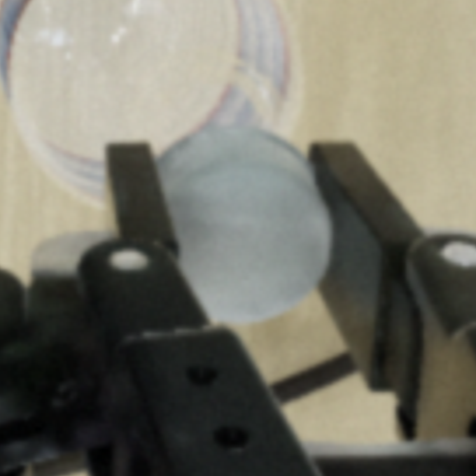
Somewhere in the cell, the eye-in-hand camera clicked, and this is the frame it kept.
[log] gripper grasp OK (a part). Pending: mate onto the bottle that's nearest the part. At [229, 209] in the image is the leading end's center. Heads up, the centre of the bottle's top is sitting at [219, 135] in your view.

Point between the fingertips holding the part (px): [223, 197]
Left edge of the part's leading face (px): [136, 208]
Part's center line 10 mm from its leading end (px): [240, 240]
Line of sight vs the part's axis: 28°
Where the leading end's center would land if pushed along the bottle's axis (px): [199, 176]
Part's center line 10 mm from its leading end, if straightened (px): [249, 232]
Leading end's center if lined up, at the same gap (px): [251, 165]

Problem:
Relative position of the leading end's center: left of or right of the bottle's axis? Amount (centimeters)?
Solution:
0.34 cm left

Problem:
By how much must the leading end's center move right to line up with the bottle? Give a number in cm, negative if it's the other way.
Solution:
0.34

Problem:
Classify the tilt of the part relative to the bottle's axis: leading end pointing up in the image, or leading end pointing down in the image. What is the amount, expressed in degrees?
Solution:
7° up

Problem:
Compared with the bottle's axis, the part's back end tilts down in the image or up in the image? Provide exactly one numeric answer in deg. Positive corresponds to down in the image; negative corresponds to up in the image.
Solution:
7

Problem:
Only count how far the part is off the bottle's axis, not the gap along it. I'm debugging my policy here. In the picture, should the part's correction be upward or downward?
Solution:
Upward

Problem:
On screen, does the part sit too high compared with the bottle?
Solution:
No

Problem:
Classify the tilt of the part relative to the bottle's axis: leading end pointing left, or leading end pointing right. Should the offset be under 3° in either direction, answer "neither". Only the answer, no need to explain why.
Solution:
Right
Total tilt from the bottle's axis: 10°
